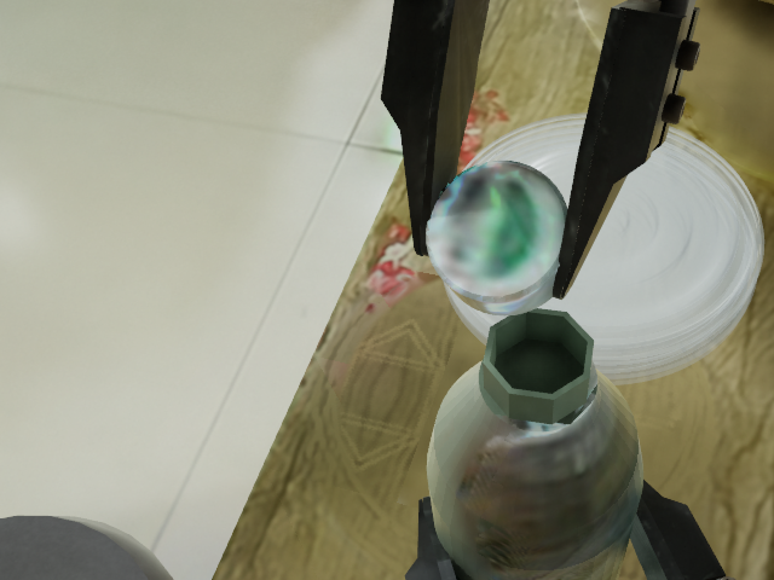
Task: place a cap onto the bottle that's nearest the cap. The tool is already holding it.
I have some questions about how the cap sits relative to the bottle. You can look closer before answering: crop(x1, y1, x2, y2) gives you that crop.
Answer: crop(330, 100, 710, 480)
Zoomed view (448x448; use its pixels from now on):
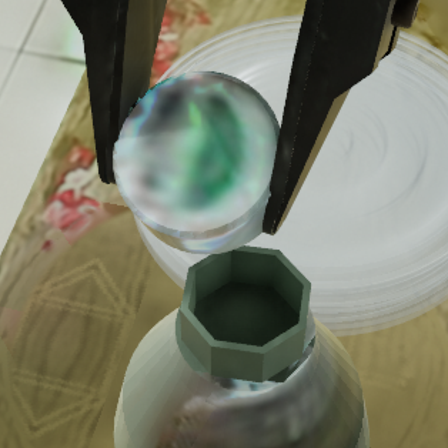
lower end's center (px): [208, 174]
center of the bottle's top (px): [245, 296]
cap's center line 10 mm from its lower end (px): [199, 158]
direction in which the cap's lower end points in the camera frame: [0.27, 0.25, 0.93]
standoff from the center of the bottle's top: 19 mm
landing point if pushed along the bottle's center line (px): [208, 234]
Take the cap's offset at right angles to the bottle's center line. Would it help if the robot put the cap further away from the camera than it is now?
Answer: No
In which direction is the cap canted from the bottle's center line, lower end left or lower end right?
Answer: right
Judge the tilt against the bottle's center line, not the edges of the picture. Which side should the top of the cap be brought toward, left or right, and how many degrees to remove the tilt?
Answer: Right, 8.6°
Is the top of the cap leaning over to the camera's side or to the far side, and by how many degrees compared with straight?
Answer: To the camera's side, 22.2 degrees.
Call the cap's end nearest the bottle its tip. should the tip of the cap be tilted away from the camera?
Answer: no
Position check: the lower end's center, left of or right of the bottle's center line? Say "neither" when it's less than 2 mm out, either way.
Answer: left
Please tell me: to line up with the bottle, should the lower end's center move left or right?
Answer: right
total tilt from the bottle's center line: 23.8°
